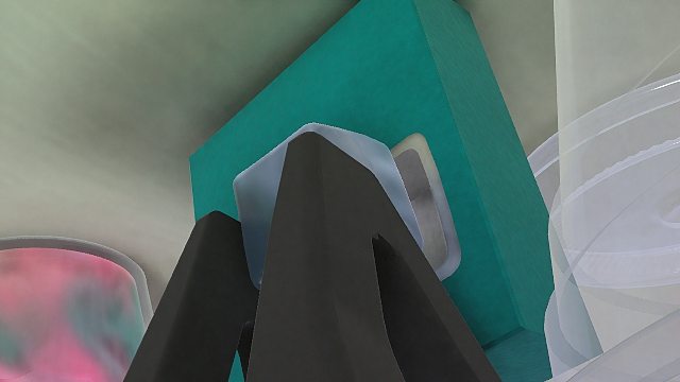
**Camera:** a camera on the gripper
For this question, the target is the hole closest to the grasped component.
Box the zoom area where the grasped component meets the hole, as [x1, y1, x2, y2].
[210, 22, 570, 382]
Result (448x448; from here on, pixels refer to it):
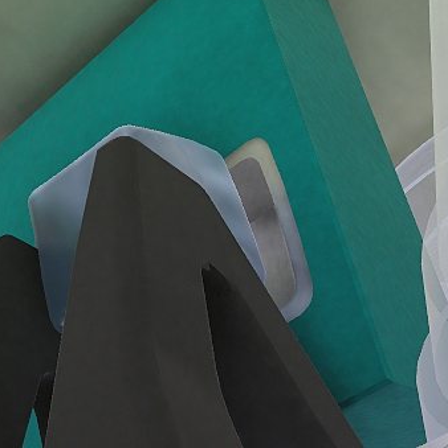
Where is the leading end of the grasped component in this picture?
(193, 251)
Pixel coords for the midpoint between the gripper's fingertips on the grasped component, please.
(91, 214)
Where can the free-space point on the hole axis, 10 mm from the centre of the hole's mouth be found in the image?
(153, 241)
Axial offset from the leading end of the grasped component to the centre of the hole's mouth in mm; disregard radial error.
3.5 mm
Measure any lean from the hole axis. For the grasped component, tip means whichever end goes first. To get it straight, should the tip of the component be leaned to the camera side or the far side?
Lean it 8° to the camera side.
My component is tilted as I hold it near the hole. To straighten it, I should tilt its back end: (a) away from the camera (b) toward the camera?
a
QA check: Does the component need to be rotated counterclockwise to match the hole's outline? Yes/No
Yes
